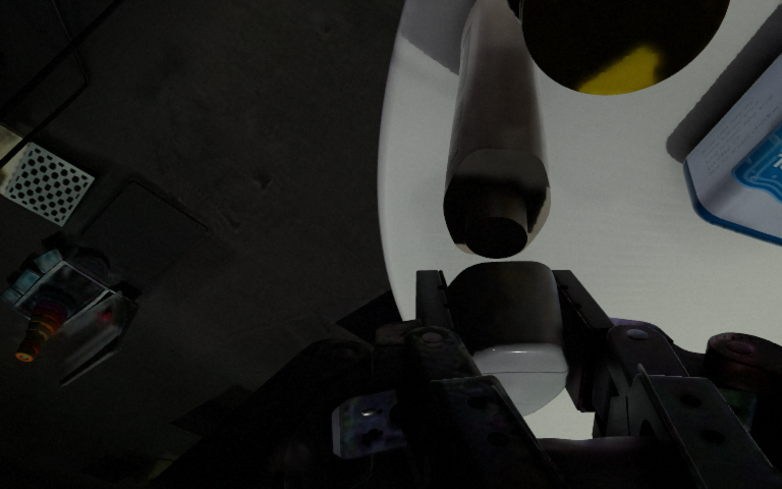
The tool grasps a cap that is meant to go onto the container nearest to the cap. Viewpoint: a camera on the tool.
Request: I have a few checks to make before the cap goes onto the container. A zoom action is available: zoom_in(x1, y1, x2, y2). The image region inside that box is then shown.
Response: zoom_in(390, 150, 670, 430)
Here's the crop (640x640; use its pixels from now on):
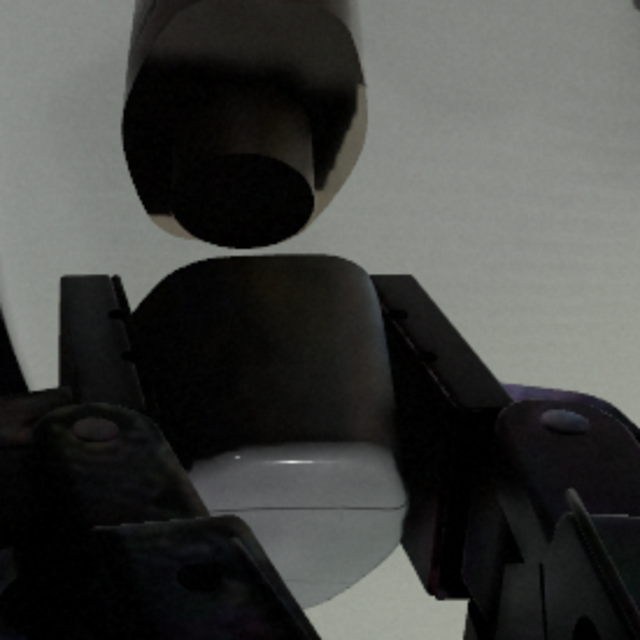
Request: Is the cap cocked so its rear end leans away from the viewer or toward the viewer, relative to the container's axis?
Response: Away
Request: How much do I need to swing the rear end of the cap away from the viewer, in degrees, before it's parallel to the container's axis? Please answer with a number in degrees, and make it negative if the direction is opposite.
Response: -7
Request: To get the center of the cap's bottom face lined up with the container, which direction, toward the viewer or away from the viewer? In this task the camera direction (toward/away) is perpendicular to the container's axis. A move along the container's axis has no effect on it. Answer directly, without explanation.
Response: Toward
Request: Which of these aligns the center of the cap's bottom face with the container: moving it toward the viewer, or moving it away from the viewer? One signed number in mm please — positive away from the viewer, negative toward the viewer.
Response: -2.7
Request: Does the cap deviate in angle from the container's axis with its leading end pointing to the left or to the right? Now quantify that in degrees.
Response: Left, 8°
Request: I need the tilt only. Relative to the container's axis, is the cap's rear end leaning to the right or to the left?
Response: Right
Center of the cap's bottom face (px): (242, 359)
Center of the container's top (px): (243, 203)
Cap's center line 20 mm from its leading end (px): (266, 521)
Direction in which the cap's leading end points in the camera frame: [-0.03, -0.82, 0.57]
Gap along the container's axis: 22.5 mm
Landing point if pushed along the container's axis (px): (244, 217)
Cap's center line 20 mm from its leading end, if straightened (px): (240, 510)
